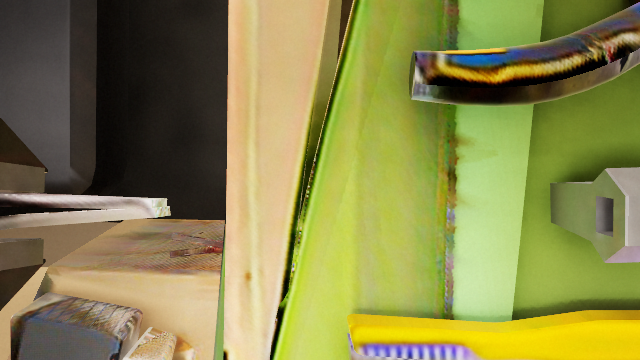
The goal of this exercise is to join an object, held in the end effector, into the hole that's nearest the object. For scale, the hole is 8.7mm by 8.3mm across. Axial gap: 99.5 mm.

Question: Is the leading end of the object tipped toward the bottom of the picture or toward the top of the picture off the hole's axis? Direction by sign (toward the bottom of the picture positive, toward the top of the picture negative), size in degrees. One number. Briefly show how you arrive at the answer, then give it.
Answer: Leading end at (162, 207)
30 mm back along its center line: (48, 211)
If it were straight, that would be at (20, 211)
The difference has a component of 0.1 px toward the bottom of the picture
At about 4.52 px/mm, that's 0.1 / 4.52 = 0.0 mm
Its back end leans asin(0.0 / 30) = 0° that way
Answer: 0
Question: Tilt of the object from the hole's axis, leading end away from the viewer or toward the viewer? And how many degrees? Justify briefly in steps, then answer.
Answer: If it were straight, the object would be seen about 102° from end-on
It's seen about 122° from end-on
Its back end leans 122 - 102 = 20° away from the viewer, so its leading end points toward the viewer
Answer: Toward, 20°
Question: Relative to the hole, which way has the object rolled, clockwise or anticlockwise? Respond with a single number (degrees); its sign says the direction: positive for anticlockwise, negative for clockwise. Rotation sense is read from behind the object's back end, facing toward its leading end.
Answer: 3
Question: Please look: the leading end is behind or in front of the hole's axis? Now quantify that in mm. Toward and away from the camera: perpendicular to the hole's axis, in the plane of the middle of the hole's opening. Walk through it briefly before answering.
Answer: Leading end at (162, 207), hole at (604, 215)
Gap along the axis ≈ 99.5 mm
Pushed straight in, it lands at (616, 196)
Its miss has a component of 13.2 px toward the viewer
Scale that way ≈ 2.17 px/mm
Offset = 13.2 / 2.17 = 6.1 mm
Answer: In front, 6.1 mm
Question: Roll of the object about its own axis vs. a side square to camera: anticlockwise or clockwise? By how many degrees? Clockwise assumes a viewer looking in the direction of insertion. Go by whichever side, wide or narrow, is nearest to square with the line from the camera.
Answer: Clockwise, 3°
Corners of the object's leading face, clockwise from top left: (154, 199), (169, 198), (170, 215), (155, 217)
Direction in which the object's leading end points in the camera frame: [0.95, -0.04, -0.31]
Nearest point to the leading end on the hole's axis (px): (168, 227)
